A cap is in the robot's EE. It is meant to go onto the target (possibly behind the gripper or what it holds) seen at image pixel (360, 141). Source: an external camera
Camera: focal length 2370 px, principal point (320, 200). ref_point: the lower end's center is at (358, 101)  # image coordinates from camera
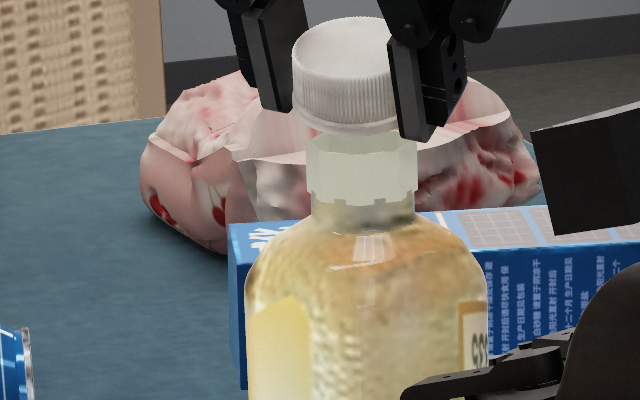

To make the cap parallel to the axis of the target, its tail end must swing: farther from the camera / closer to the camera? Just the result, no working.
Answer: Farther
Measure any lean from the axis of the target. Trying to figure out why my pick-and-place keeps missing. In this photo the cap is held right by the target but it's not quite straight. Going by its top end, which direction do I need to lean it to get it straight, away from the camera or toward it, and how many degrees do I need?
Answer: Away from the camera, 18°
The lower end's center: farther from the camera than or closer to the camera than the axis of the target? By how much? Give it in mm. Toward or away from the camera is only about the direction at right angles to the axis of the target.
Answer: 0 mm
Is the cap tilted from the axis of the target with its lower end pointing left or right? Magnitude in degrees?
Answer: 1° right
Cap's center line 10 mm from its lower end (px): (356, 71)
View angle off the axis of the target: 75°
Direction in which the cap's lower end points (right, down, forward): [0.06, 0.83, 0.56]
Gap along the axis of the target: 12 mm
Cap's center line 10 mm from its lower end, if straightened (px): (357, 66)
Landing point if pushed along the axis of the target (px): (359, 141)
